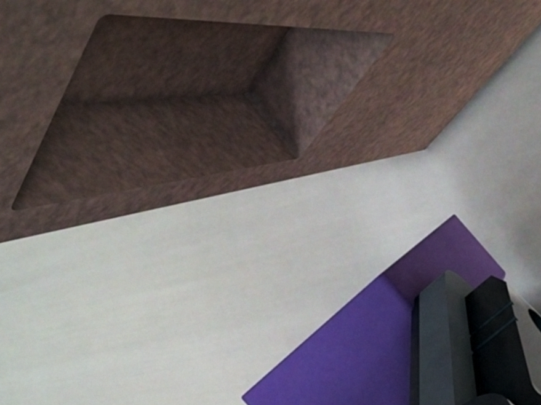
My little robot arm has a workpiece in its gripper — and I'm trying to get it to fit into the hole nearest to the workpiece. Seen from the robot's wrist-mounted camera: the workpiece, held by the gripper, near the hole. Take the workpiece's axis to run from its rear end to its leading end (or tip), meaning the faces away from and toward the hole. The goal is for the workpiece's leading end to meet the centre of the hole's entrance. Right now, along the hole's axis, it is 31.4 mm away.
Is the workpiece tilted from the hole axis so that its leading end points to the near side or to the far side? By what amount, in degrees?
near side, 8.3°
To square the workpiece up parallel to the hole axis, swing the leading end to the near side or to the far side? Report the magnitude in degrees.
far side, 8.3°
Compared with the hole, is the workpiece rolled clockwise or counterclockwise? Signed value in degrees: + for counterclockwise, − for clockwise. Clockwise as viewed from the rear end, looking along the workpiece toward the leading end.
-13.4
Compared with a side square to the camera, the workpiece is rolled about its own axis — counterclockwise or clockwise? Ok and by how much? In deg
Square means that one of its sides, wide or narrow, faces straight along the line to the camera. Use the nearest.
counterclockwise, 21.9°
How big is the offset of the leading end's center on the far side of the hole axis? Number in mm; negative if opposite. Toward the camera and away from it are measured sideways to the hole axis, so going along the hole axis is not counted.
28
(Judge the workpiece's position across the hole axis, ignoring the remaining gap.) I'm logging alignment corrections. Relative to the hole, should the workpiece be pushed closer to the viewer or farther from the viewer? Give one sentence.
It should be pushed closer to the viewer.
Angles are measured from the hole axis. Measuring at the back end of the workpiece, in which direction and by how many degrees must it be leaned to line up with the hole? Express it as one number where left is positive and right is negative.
+2.4°
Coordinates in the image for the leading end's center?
[365, 289]
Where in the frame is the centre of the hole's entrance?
[231, 109]
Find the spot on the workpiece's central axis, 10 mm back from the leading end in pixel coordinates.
[400, 329]
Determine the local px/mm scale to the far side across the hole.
3.0
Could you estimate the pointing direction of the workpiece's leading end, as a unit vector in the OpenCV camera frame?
[-0.66, -0.75, -0.02]
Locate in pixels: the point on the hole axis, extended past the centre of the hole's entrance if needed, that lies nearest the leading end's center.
[355, 262]
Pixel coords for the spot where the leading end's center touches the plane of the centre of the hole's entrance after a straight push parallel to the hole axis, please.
[266, 166]
